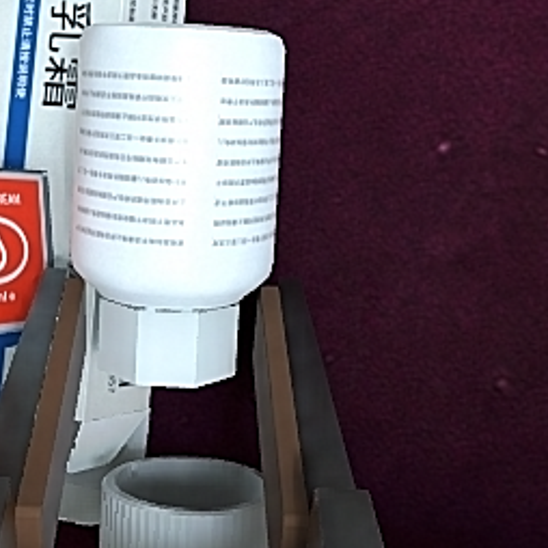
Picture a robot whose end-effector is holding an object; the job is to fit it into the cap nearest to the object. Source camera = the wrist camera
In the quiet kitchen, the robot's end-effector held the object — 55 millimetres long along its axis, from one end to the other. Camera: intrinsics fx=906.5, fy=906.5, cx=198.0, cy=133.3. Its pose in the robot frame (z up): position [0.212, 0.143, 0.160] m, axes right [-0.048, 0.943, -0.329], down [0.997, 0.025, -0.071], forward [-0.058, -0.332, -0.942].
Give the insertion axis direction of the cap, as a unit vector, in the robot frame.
[1.00, 0.00, 0.00]
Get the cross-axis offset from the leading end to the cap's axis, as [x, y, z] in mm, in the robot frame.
[0.0, 3.8, -3.7]
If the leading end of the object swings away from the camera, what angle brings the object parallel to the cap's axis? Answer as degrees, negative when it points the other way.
-7
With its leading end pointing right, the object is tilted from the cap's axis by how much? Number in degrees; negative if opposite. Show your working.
Leading end at (167, 363)
50 mm back along its center line: (181, 61)
If it were straight, that would be at (181, 64)
The difference has a component of 0.7 px right
At about 6.02 px/mm, that's 0.7 / 6.02 = 0.1 mm
Its back end leans asin(0.1 / 50) = 0° that way
Final answer: 0
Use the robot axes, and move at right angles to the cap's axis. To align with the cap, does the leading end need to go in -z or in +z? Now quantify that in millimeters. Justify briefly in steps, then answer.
Move right ≈ 4.8 mm, along [0.00, 0.94, -0.34]
Move away from the camera ≈ 2.1 mm, along [0.00, -0.34, -0.94]
z: 4.8 × -0.34 + 2.1 × -0.94 = -3.6 mm
Final answer: -z, 3.6 mm
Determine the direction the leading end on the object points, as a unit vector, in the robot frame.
[0.99, -0.04, -0.12]
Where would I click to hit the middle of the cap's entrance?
(190, 481)
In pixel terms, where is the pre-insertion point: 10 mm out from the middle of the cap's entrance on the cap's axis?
(193, 420)
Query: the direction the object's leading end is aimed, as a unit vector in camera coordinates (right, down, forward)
[-0.05, 1.00, 0.07]
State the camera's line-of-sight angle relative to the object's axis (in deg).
72°
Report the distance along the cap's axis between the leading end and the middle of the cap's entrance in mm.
19.7 mm
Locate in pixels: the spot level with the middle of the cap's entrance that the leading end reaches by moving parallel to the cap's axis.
(161, 484)
